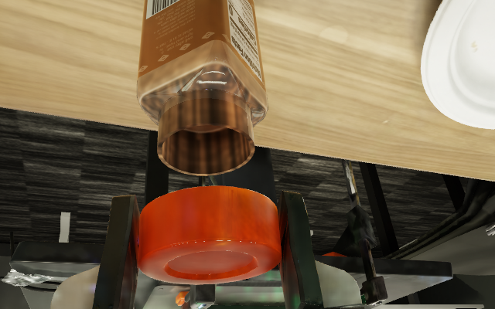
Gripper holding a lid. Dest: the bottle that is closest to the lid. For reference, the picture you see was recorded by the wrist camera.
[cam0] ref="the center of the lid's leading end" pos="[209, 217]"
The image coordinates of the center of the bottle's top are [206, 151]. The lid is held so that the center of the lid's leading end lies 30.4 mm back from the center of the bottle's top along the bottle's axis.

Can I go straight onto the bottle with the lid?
No. Shift the lid 7.8 mm away from the viewer. Then guide it straight on.
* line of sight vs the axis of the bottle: 57 deg
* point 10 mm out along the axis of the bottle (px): [207, 174]
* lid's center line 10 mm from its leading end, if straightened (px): [210, 247]
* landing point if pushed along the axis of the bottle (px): [207, 140]
